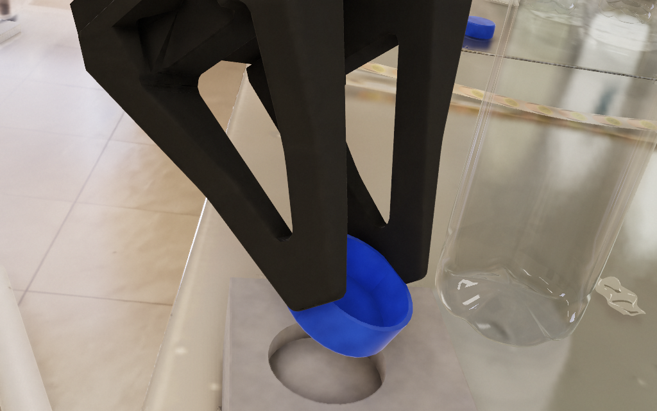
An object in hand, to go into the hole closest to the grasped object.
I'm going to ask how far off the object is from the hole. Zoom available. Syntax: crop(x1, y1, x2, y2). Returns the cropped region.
crop(170, 111, 470, 411)
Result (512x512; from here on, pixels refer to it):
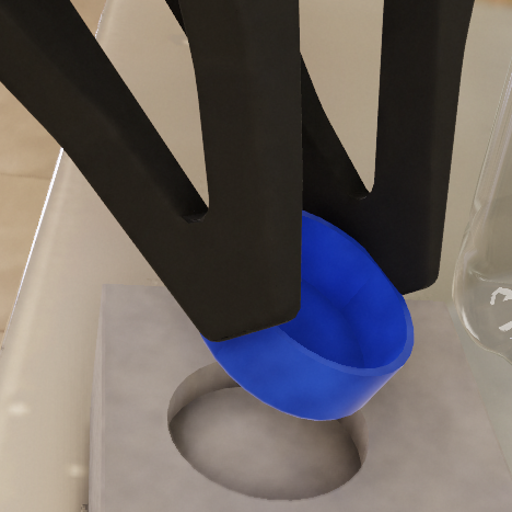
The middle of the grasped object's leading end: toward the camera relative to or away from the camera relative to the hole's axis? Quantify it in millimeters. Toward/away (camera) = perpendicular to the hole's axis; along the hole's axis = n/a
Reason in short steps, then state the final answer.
Lower end at (279, 337), hole at (268, 423)
Gap along the axis ≈ 26.4 mm
Pushed straight in, it lands at (252, 476)
Its miss has a component of 55.3 px toward the camera
Scale that way ≈ 4.59 px/mm
Offset = 55.3 / 4.59 = 12.0 mm
So: toward, 12.0 mm
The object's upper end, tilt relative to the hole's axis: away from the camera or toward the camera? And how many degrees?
toward, 2°
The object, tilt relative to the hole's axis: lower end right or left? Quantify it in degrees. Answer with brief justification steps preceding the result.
Lower end at (279, 337)
10 mm back along its center line: (318, 290)
If it were straight, that would be at (291, 278)
The difference has a component of 29.2 px right
At about 7.49 px/mm, that's 29.2 / 7.49 = 3.9 mm
Its upper end leans asin(3.9 / 10) = 23° that way, so its lower end points left
So: left, 23°
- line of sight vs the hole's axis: 48°
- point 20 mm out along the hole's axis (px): (288, 323)
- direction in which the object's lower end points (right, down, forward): [-0.52, 0.70, 0.50]
